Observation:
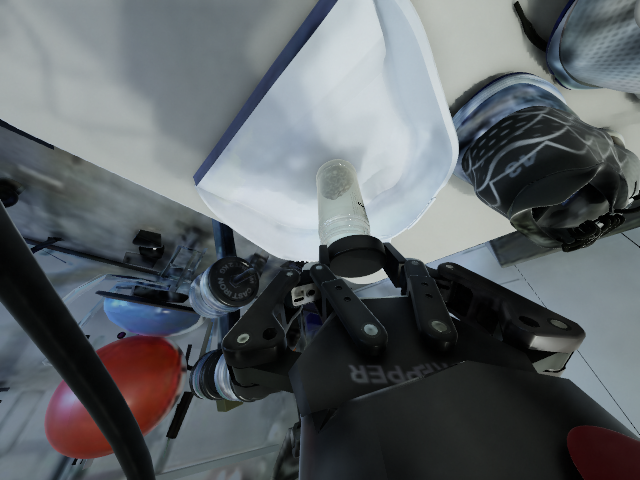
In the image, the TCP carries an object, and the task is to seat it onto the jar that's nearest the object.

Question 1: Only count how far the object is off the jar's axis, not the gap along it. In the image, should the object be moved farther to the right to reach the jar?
No
